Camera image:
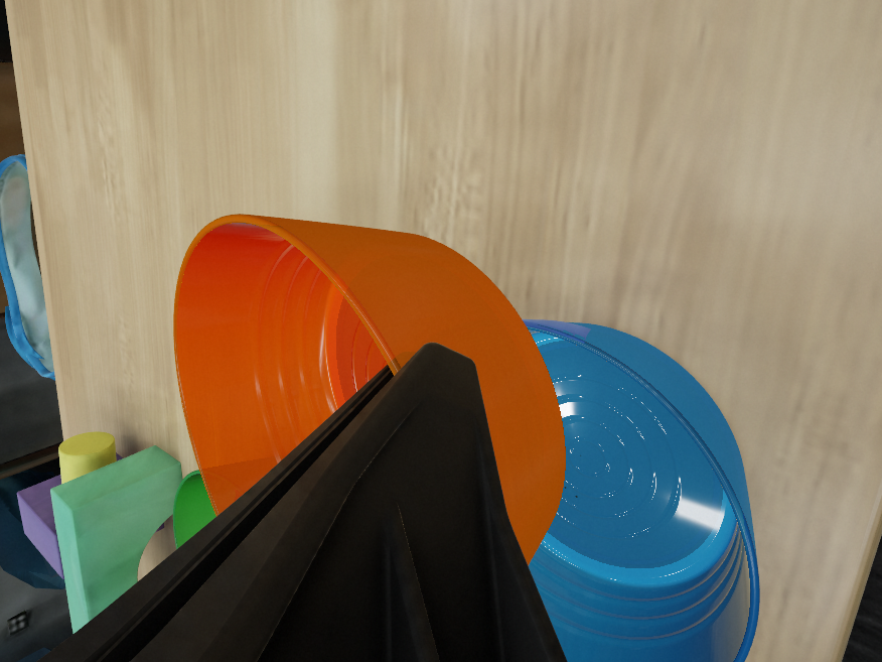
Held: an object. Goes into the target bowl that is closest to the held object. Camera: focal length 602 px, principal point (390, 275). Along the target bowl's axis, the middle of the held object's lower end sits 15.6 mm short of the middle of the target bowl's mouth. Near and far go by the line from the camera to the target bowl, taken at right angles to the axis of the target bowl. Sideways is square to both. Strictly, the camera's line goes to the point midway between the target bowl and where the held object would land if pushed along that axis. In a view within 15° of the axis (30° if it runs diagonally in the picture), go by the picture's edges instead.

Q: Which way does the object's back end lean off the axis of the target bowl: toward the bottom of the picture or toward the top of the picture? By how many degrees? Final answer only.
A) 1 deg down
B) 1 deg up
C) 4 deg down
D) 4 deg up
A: D
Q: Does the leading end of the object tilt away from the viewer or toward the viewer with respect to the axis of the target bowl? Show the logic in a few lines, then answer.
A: If it were straight, the object would be seen about 45° from end-on
It's seen about 53° from end-on
Its back end leans 53 - 45 = 8° away from the viewer, so its leading end points toward the viewer
Final answer: Toward
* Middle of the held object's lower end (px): (424, 395)
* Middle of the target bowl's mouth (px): (525, 517)
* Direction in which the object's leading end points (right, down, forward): [0.75, -0.22, 0.62]
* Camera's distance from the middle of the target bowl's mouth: 19.5 cm
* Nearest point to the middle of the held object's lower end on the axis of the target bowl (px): (496, 544)
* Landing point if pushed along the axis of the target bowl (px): (456, 378)
